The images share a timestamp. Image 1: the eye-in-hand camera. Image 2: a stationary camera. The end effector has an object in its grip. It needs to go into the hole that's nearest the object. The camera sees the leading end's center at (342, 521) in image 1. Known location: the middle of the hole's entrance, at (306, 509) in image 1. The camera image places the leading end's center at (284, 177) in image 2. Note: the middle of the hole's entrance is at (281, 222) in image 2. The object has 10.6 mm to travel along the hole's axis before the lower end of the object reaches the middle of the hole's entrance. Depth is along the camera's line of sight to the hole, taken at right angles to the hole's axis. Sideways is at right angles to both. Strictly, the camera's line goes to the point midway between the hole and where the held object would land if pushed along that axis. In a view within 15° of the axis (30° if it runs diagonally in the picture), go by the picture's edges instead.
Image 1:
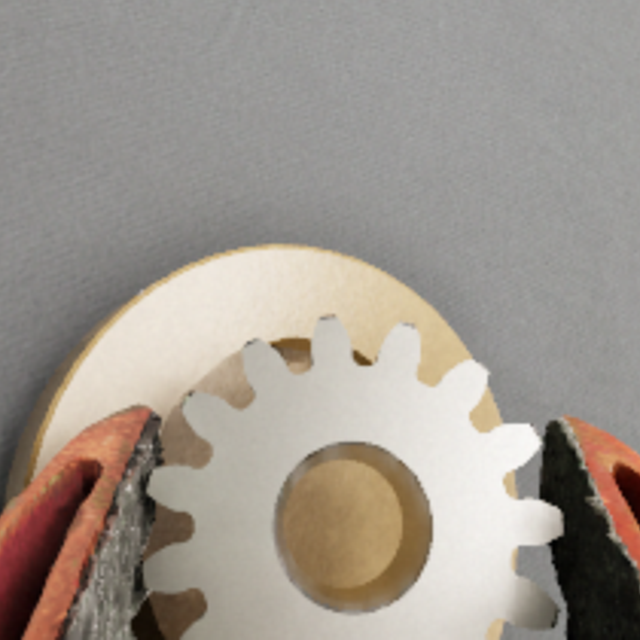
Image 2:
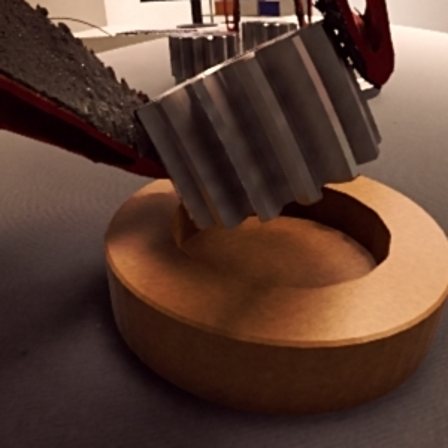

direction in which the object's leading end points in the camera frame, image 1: [-0.02, 0.36, 0.93]

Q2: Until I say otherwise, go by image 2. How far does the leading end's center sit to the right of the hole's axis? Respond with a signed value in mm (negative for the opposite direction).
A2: 0.1
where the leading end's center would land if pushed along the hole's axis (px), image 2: (282, 224)
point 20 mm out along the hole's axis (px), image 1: (379, 520)
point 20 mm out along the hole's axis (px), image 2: (285, 131)

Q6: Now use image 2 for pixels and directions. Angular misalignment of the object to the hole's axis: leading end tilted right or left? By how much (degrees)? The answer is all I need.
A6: 26° right

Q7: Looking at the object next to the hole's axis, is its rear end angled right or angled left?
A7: left

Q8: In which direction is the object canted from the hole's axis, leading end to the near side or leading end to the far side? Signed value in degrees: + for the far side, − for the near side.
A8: -5
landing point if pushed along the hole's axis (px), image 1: (306, 516)
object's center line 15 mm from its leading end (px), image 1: (348, 523)
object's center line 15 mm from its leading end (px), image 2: (252, 109)
